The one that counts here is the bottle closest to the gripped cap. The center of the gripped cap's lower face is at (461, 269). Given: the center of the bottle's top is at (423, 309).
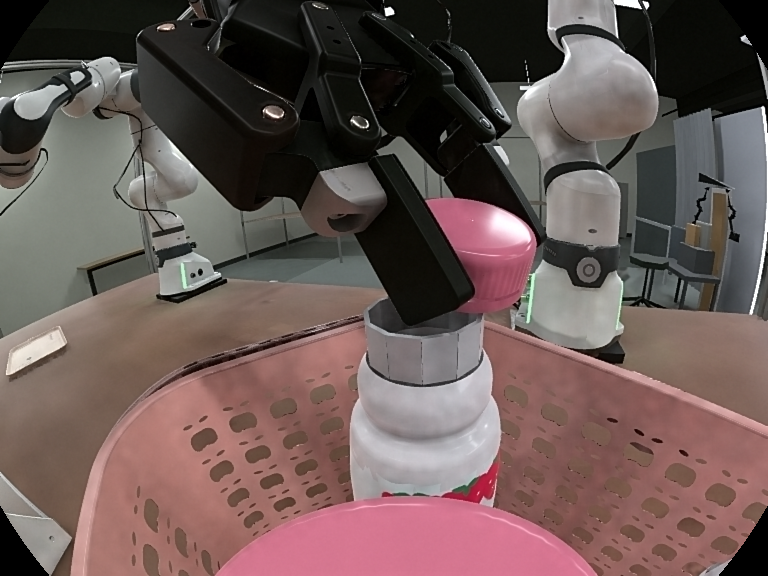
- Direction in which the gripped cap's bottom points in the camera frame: [-0.02, 0.80, 0.60]
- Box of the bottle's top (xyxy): [363, 289, 483, 338]
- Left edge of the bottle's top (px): (364, 309)
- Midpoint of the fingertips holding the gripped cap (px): (491, 282)
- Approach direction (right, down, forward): [0.07, 0.95, 0.31]
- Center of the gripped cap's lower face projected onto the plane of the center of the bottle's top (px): (460, 296)
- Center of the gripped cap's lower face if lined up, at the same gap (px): (422, 280)
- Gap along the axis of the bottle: 8.6 mm

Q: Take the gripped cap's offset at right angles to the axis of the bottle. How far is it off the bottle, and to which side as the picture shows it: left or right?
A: 11.1 mm to the right

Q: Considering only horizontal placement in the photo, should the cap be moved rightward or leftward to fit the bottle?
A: It should be moved leftward.

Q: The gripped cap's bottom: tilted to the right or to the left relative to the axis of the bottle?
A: Left

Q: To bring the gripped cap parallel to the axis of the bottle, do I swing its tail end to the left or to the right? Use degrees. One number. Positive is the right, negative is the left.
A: -8.1

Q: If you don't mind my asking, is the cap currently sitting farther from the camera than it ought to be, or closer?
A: farther

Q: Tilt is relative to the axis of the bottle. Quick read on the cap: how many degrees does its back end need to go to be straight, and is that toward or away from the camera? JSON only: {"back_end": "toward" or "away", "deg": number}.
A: {"back_end": "away", "deg": 17.4}

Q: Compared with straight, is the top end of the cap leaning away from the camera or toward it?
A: Toward
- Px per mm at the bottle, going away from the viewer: 1.4
